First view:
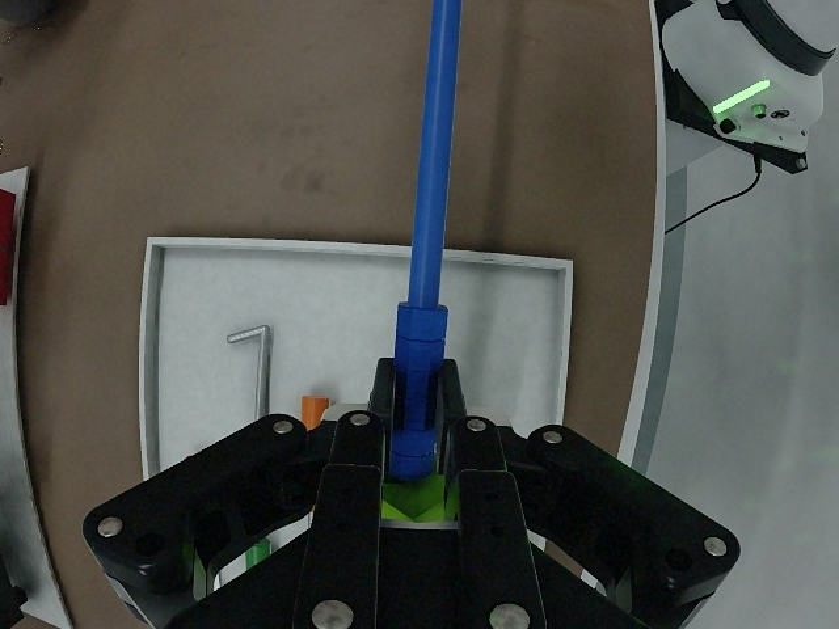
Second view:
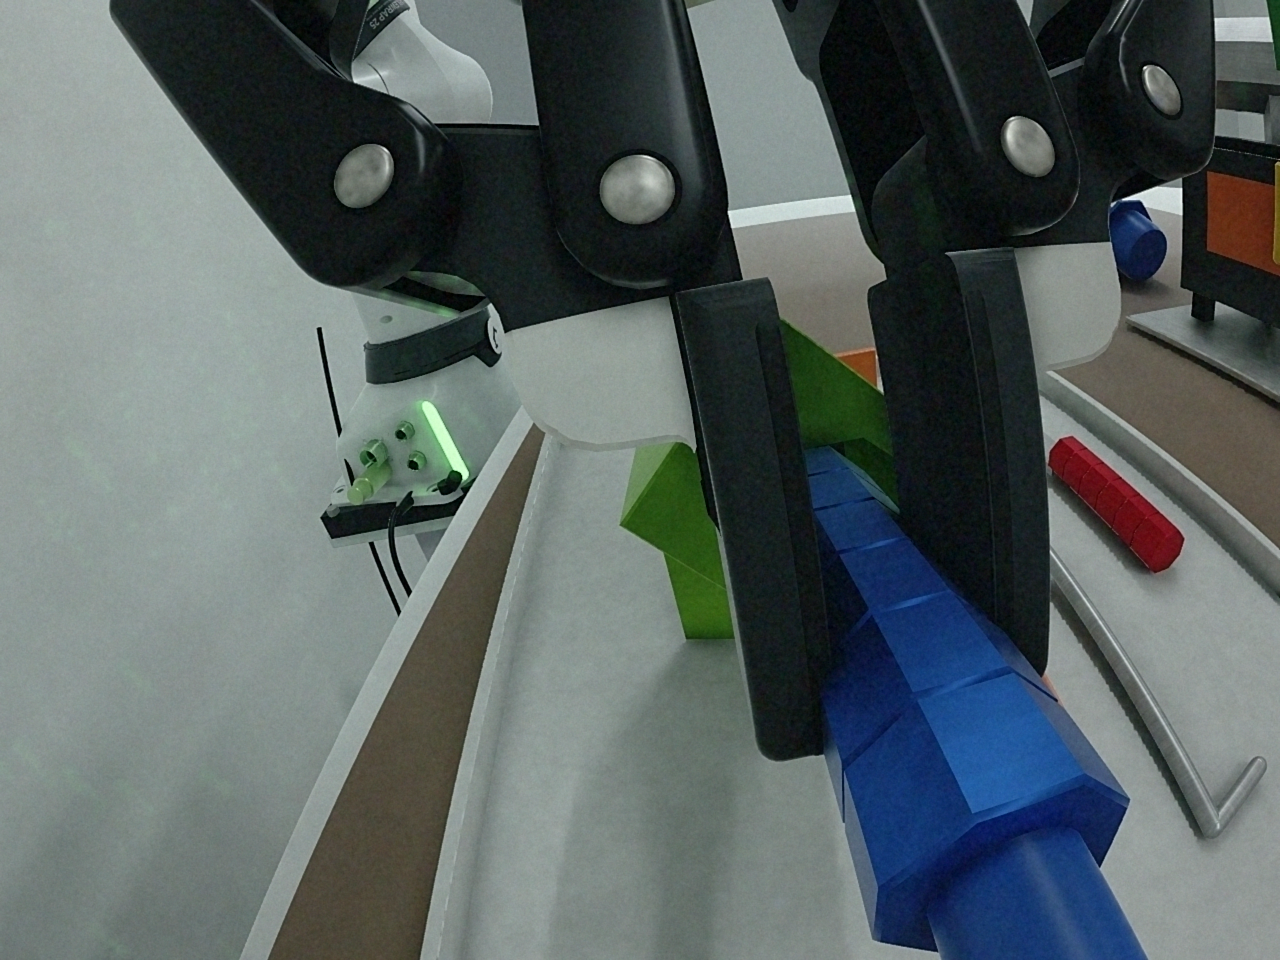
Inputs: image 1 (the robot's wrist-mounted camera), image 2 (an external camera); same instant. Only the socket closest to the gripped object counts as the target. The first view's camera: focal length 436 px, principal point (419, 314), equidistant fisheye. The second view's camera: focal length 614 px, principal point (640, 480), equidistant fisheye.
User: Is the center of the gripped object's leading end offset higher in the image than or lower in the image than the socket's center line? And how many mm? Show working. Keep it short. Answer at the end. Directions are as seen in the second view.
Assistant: Leading end at (811, 504), socket at (850, 505)
Gap along the axis ≈ 1.3 mm
Pushed straight in, it lands at (809, 501)
Its miss has a component of 4.4 px toward the top of the picture
Scale that way ≈ 6.85 px/mm
Offset = 4.4 / 6.85 = 0.6 mm
Final answer: 0.6 mm higher
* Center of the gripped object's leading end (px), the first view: (409, 469)
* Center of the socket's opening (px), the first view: (392, 468)
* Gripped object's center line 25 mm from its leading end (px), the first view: (414, 406)
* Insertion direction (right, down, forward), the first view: [-0.06, 0.97, 0.24]
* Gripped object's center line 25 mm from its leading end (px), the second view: (862, 594)
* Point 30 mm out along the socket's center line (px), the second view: (934, 597)
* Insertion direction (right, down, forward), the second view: [0.04, -0.26, 0.97]
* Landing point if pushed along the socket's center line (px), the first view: (408, 472)
